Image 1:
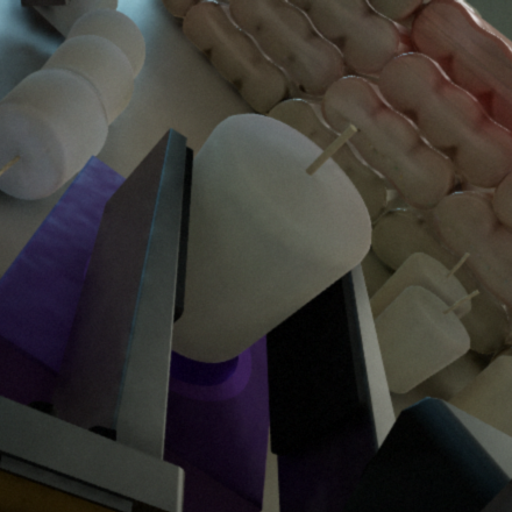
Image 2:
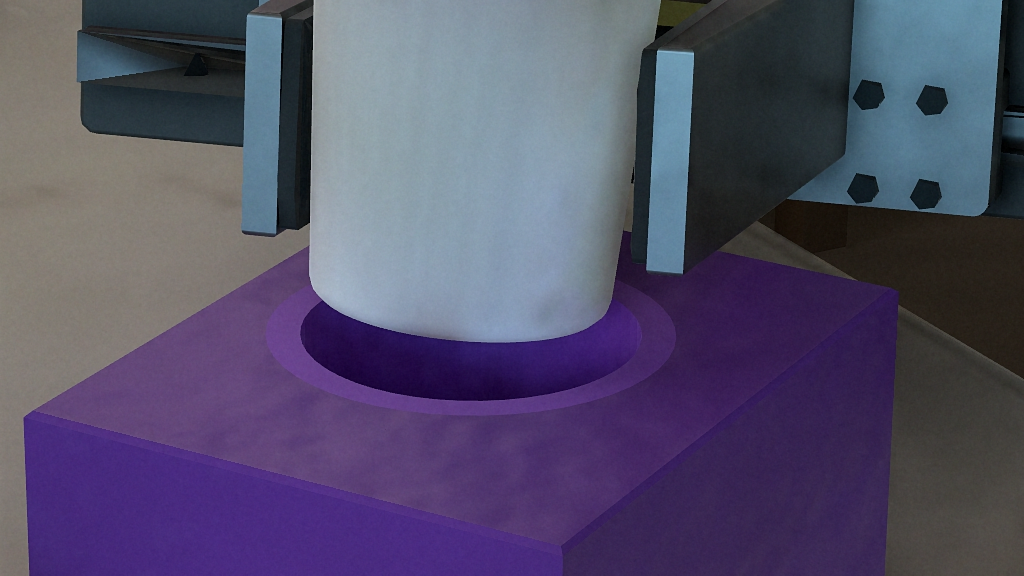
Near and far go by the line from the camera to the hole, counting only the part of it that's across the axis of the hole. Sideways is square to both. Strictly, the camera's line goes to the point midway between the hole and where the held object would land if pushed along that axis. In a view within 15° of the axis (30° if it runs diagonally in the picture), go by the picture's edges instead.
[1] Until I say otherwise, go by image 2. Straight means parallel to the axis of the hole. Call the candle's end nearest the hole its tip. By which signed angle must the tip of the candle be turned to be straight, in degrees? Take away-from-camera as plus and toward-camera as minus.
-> +6°
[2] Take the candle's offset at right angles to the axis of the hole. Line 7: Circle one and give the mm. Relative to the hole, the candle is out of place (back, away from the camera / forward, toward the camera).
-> Forward, toward the camera, 1.3 mm
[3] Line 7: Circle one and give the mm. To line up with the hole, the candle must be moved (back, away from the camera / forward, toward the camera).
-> Back, away from the camera, 1.3 mm
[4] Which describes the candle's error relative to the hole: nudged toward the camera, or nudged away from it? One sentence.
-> It's nudged toward the camera.
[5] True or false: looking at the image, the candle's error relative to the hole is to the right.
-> False
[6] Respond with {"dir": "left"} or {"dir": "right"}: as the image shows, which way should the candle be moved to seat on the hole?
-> {"dir": "right"}
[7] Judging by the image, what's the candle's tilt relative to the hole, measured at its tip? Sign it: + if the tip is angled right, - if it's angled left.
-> -5°
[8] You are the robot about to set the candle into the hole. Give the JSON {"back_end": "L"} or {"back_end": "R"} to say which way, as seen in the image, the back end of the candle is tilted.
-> {"back_end": "R"}
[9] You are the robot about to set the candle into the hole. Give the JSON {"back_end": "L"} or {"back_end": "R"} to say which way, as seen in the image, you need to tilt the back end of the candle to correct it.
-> {"back_end": "L"}
